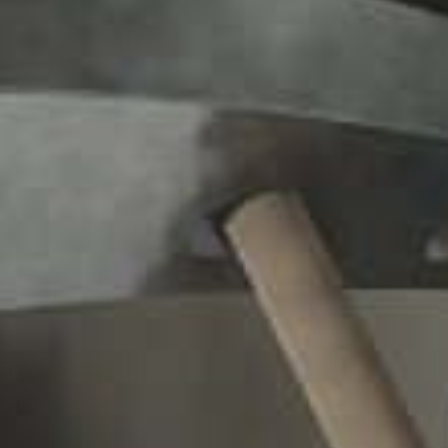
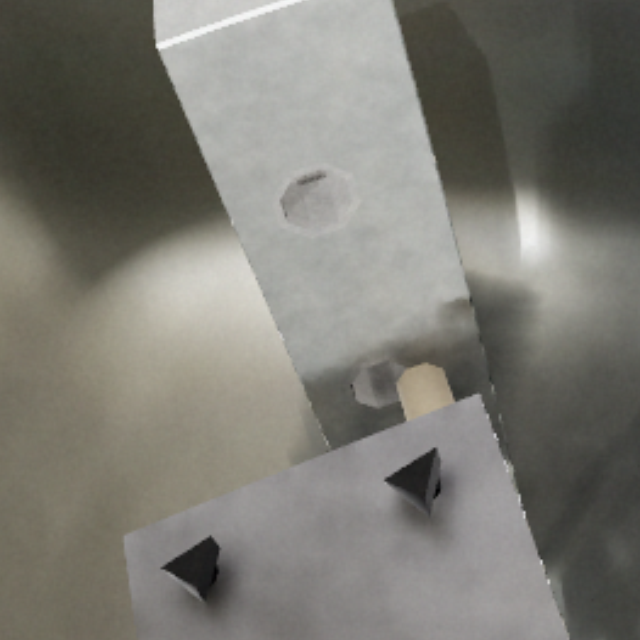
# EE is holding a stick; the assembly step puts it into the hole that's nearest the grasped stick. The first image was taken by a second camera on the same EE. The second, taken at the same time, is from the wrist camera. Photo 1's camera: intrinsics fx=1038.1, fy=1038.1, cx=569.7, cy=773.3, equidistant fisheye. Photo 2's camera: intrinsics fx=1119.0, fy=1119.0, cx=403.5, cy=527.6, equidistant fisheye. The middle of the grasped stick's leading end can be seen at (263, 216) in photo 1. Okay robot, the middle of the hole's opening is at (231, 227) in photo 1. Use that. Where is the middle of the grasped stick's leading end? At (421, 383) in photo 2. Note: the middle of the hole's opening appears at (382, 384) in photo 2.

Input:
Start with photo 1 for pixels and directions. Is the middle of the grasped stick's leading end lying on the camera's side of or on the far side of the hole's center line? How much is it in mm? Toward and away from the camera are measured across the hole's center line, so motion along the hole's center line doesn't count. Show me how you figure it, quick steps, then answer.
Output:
Photo 1: leading end at (263, 216), hole at (231, 227)
Photo 2: leading end at (421, 383), hole at (382, 384)
Let g be the gap along the axis, d the offset away from photo 1's camera, and s the offset to the right in photo 1
s ≈ 4.4 mm
In photo 1 it looks 0.7 mm out along the axis: 0.85 g + 0.53 d - 0.01 s = 0.7
In photo 2 it looks 7.9 mm across the axis (right is positive): -0.65 d + 0.76 s = 7.9
Solving: g = 5.2 mm, d = -7.0 mm
Final answer: Camera's side, 7.0 mm
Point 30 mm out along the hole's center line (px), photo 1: (315, 398)
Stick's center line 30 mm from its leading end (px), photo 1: (354, 397)
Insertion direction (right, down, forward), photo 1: [-0.46, -0.89, -0.06]
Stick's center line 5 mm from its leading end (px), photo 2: (426, 399)
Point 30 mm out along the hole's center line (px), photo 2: (411, 489)
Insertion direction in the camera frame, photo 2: [-0.20, -0.76, 0.62]
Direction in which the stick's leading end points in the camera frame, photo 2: [-0.20, -0.75, 0.63]
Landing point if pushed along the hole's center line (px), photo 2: (416, 366)
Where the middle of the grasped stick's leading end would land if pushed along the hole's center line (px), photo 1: (249, 189)
